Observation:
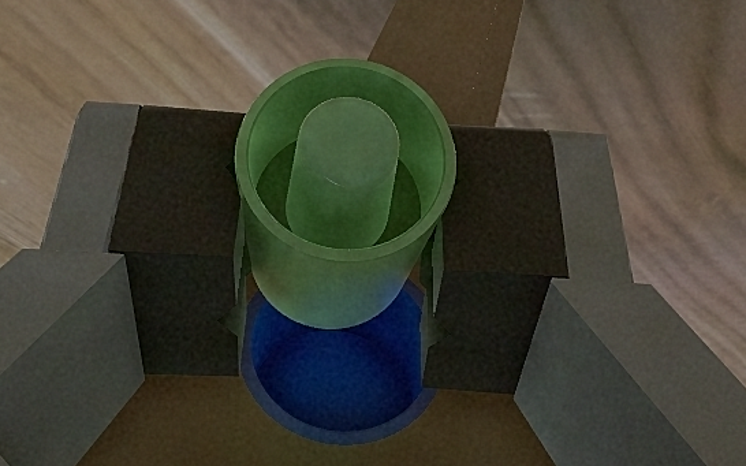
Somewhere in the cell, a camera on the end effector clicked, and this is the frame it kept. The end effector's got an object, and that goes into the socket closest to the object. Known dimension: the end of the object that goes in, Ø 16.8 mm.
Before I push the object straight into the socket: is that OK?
Not yet. Swing the object's tail end 13 deg to the far side, pivoting on its leading end. Shift the object 3 mm right. Then push it straight in.
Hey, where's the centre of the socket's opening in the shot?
(342, 344)
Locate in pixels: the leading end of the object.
(330, 250)
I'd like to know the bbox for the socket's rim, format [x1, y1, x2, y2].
[251, 265, 432, 431]
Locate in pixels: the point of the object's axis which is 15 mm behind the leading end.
(339, 195)
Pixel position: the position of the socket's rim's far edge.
(354, 266)
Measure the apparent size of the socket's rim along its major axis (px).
182 px
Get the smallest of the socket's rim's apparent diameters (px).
164 px
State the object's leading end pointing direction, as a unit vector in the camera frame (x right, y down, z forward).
[-0.08, 0.42, 0.91]
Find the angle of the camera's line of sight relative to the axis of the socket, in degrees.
27 deg
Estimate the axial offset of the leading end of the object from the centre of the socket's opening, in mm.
19 mm
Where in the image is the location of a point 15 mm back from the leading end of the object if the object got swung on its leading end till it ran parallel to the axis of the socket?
(342, 159)
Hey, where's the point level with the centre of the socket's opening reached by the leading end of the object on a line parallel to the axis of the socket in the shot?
(317, 339)
